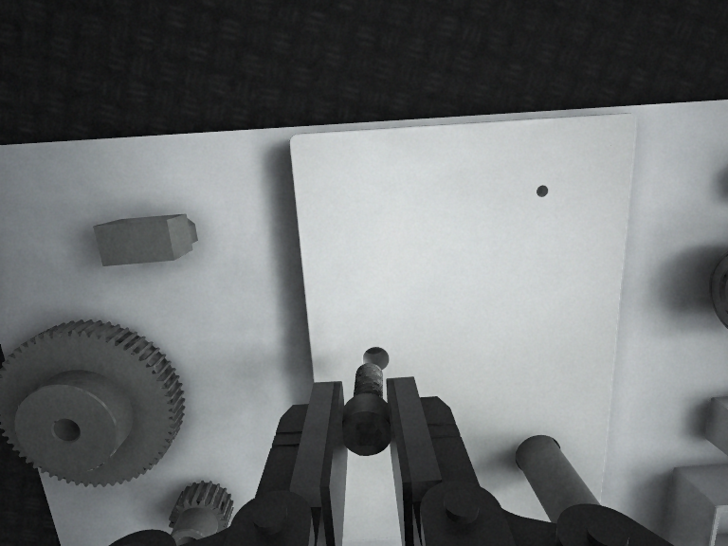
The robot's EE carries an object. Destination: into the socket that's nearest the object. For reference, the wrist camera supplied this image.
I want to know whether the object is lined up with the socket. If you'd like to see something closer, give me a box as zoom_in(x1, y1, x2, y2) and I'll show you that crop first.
zoom_in(260, 280, 440, 460)
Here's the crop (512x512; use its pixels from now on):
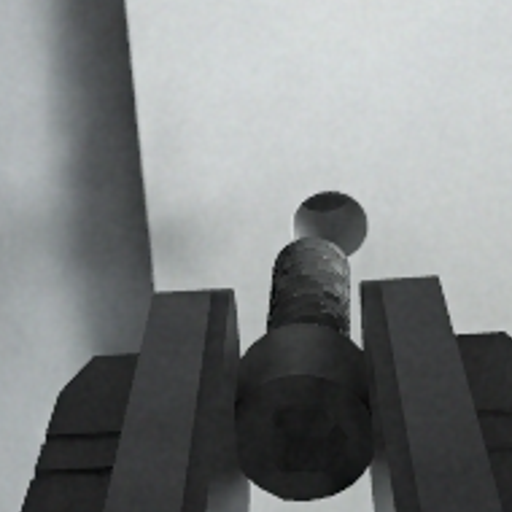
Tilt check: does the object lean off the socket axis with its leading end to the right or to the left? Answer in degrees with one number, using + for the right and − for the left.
4.2
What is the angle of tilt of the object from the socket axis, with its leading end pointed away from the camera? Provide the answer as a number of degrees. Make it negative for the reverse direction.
-0.8
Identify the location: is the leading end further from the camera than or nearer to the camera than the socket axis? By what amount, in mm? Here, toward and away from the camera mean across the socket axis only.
4.5 mm nearer
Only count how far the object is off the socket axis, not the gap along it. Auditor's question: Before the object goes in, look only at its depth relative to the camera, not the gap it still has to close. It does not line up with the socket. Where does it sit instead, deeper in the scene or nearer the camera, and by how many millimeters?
Nearer the camera, 4.5 mm
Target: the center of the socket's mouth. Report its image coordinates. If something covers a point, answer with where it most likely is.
[329, 227]
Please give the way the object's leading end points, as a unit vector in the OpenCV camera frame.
[0.04, -0.27, 0.96]
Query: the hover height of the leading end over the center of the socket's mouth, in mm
18.5
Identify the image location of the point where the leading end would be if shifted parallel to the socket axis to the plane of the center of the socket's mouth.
[304, 195]
